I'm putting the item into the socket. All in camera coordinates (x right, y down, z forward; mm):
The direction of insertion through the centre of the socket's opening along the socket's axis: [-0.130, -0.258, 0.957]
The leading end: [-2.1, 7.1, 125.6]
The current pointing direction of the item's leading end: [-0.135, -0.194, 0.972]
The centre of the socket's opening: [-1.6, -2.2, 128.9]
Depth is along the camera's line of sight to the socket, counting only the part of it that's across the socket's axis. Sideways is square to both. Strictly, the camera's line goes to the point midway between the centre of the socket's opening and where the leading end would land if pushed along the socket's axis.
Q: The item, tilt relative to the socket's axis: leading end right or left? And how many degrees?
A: Left, 2 deg
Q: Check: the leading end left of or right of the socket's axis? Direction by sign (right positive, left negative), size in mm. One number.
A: -4
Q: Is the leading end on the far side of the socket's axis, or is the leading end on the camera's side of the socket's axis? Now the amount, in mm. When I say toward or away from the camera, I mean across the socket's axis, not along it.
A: Far side, 7 mm
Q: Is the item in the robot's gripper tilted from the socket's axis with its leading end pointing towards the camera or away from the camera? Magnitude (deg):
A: Away, 3 deg
